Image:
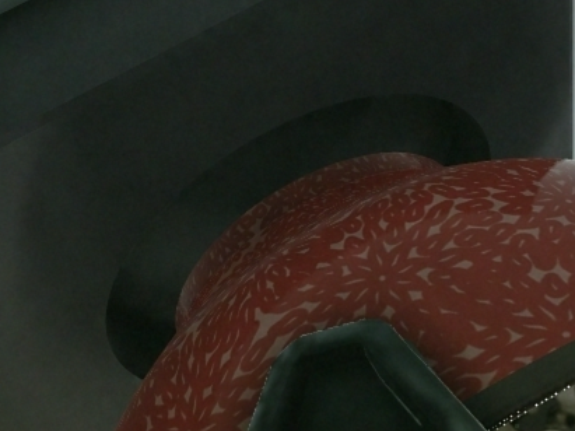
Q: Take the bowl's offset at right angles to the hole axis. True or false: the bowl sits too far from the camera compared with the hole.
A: False
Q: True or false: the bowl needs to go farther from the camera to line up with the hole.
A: True
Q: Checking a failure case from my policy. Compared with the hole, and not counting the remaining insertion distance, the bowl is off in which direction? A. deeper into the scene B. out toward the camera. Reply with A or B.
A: B
